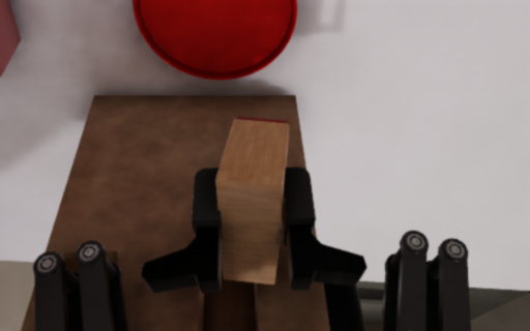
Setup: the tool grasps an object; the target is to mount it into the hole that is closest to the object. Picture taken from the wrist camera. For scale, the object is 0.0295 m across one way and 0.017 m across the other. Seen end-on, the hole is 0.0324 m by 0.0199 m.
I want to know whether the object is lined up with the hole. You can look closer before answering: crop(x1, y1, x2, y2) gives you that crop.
crop(80, 81, 330, 331)
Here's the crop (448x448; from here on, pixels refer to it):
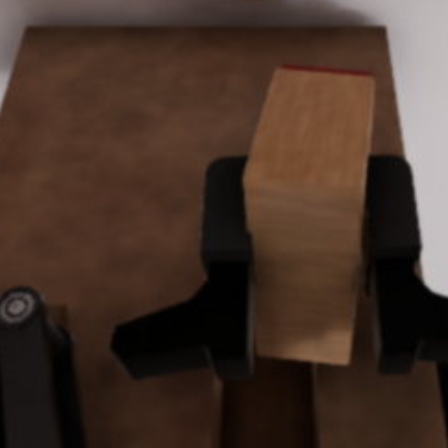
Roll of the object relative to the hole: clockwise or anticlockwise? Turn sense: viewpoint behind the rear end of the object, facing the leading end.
Clockwise
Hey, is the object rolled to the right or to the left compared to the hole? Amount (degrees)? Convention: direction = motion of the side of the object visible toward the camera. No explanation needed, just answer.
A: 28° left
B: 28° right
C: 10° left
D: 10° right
C
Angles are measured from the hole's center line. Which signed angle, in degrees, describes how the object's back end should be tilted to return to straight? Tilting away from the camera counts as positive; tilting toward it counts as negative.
-11°
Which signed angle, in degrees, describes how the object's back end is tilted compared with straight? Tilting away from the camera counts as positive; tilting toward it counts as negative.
+11°
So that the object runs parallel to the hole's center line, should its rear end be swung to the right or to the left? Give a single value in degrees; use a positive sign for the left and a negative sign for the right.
-1
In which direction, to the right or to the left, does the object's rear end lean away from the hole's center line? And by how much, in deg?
Left, 1°
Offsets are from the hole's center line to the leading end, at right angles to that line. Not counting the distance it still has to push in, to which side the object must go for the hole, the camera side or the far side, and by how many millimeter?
To the camera side, 12.0 mm.
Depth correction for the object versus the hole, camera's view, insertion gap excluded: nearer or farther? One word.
nearer
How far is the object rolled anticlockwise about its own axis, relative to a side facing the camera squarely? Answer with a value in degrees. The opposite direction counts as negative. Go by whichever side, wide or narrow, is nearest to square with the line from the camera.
-7
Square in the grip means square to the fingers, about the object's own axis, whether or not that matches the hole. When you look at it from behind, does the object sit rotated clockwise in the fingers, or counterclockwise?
clockwise
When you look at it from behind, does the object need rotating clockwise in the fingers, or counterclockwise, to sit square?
counterclockwise
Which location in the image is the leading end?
(313, 296)
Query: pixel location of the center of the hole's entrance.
(265, 375)
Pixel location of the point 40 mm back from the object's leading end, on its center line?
(315, 140)
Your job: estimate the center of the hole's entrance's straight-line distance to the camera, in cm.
14.6 cm
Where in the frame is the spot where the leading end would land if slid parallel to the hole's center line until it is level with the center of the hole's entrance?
(311, 317)
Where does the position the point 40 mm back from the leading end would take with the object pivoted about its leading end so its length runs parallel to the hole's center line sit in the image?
(320, 176)
